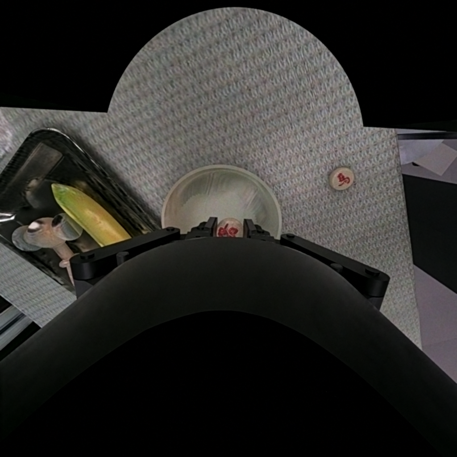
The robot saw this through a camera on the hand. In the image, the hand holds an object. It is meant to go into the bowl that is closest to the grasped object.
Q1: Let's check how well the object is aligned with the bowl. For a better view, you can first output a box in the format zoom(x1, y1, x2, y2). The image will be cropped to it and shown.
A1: zoom(110, 20, 370, 280)
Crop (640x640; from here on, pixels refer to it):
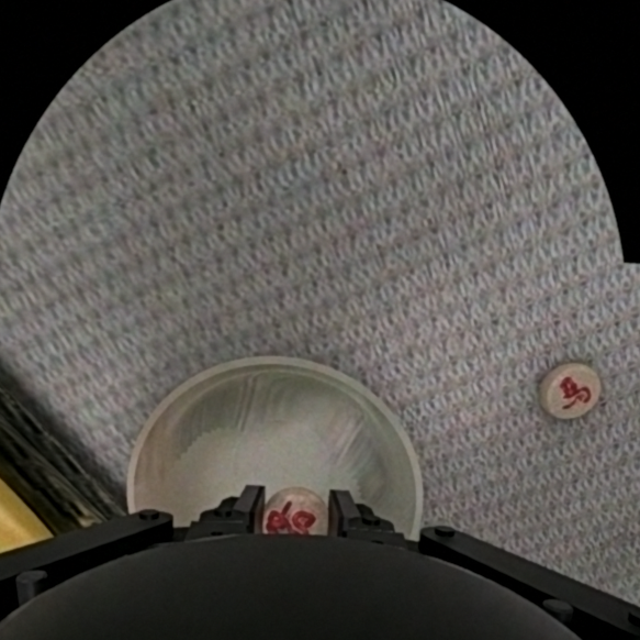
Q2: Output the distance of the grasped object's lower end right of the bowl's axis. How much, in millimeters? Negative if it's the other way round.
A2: 8.7
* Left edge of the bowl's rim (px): [134, 494]
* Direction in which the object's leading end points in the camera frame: [0.02, -0.35, 0.94]
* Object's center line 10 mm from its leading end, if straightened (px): [295, 527]
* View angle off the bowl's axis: 24°
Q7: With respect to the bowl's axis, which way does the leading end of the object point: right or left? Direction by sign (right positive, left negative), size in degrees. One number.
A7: 0
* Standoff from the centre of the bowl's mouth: 15.7 mm
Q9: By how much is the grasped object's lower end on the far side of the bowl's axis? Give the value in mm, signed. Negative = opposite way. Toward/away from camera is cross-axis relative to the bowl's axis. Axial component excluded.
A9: -5.9
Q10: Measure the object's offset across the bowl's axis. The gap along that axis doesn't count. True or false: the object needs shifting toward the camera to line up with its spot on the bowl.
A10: False
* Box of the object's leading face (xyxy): [264, 485, 327, 544]
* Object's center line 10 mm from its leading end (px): [295, 525]
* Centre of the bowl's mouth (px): [273, 510]
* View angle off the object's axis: 21°
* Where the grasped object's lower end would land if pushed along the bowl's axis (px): [296, 499]
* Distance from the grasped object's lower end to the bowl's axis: 10.6 mm
